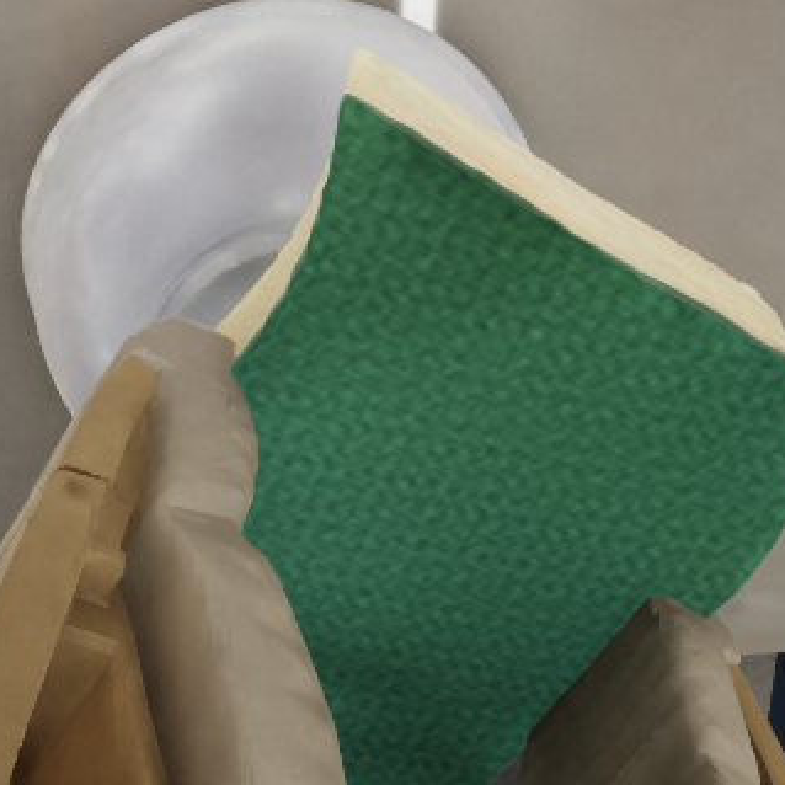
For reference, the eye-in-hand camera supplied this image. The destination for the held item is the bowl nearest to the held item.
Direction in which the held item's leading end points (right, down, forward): [0.00, -0.33, 0.94]
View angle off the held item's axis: 36.1°
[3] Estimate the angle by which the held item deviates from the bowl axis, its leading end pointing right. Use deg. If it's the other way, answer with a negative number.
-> 8.8
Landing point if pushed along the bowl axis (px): [368, 364]
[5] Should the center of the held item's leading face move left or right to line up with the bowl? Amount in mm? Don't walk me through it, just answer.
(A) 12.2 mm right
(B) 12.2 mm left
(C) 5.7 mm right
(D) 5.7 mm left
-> B
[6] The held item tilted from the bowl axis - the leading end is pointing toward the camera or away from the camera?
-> Toward
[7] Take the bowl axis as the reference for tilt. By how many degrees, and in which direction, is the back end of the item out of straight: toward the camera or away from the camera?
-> 4.0°, away from the camera
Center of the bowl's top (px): [303, 381]
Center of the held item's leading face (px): [387, 454]
